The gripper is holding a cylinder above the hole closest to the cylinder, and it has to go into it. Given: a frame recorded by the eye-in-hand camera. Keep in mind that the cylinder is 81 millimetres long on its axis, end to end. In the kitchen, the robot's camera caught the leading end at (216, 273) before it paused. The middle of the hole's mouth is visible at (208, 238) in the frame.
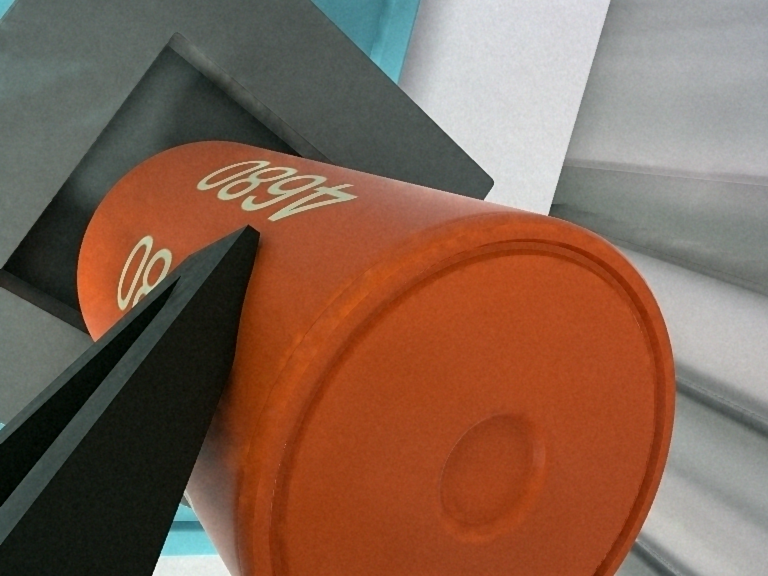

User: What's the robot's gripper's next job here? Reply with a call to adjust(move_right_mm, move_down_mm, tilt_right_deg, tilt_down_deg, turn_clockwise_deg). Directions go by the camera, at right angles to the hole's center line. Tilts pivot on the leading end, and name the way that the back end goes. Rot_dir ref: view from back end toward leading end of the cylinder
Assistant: adjust(-0.1, -5.7, -1, 0, 0)
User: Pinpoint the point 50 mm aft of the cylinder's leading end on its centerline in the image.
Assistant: (342, 364)
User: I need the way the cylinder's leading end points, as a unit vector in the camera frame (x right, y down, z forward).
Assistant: [-0.49, -0.24, 0.84]
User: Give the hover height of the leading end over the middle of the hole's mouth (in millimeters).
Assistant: 3 mm
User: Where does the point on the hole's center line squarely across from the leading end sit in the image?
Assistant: (213, 241)
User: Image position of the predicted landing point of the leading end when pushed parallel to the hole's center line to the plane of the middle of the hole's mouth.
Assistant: (210, 269)
